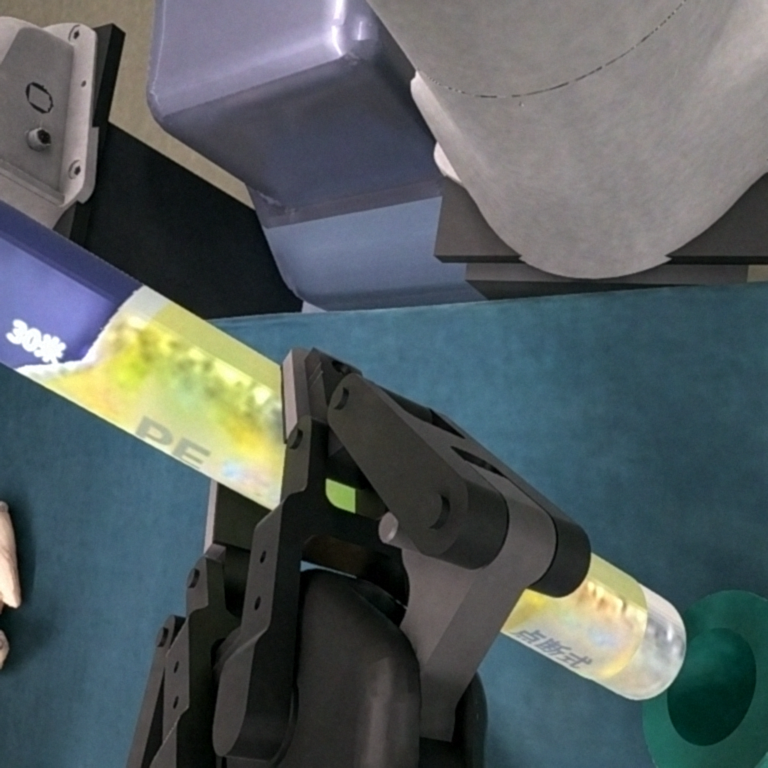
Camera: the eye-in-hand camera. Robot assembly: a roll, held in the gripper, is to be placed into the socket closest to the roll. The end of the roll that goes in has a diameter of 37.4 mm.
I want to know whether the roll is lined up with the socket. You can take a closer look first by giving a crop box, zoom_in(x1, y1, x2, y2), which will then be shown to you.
zoom_in(458, 458, 768, 768)
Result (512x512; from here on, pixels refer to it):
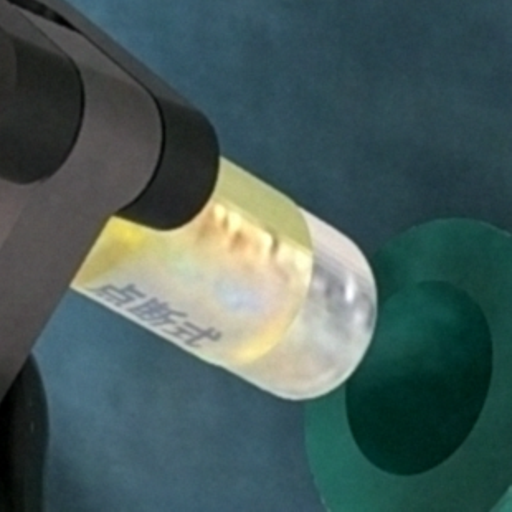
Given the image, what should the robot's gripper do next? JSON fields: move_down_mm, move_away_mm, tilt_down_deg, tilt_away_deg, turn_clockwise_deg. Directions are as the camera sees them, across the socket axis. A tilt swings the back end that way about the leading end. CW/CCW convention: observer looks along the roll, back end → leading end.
{"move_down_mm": -0.1, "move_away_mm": -15.1, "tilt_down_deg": 0, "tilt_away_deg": 12, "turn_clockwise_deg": 0}
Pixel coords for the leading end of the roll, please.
(310, 314)
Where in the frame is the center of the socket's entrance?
(413, 372)
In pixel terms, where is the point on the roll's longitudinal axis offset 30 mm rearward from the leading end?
(202, 253)
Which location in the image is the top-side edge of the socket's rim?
(452, 281)
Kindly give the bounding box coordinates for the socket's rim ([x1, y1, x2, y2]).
[345, 280, 492, 475]
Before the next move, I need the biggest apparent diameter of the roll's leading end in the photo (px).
171 px
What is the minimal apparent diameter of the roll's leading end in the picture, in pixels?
128 px
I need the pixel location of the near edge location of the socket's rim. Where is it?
(481, 410)
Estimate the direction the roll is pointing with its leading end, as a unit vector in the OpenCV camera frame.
[0.83, 0.51, 0.23]
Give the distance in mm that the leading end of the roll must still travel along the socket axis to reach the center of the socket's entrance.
14 mm
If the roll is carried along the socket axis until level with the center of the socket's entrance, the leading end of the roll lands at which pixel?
(369, 347)
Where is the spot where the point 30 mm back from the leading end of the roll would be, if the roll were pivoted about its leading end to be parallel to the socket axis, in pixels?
(188, 245)
